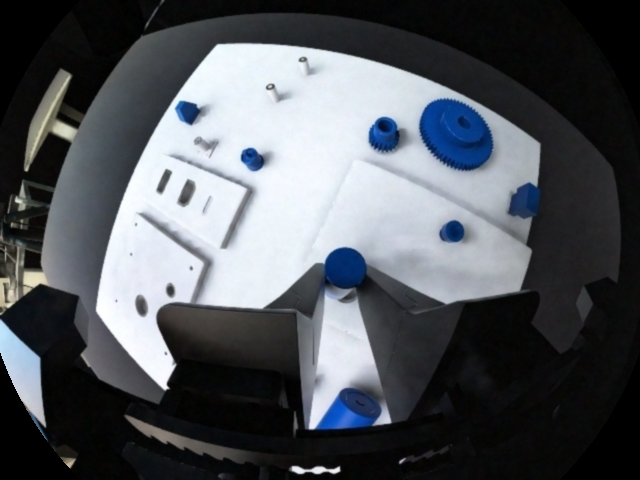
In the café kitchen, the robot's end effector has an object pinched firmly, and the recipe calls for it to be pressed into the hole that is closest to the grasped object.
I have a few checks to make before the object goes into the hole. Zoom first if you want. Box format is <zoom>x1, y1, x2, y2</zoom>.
<zoom>280, 240, 380, 340</zoom>
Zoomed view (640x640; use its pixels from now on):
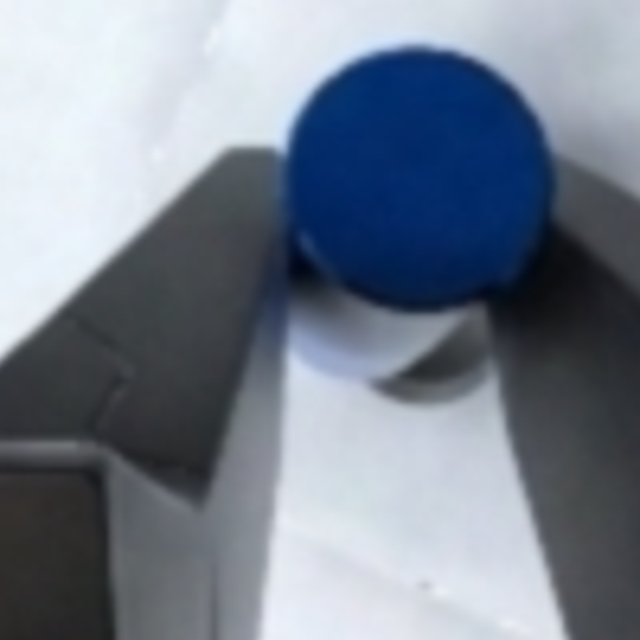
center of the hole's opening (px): [425, 319]
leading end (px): [357, 293]
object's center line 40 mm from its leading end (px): [403, 207]
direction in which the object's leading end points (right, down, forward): [-0.01, 0.33, 0.94]
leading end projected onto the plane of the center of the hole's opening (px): [366, 283]
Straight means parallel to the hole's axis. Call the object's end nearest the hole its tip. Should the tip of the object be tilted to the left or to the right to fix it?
The tip should be tilted to the right.
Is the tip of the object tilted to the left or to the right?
The tip is tilted to the left.
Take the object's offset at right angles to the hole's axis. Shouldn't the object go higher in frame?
No
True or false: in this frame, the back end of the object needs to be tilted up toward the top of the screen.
False
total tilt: 16.3°
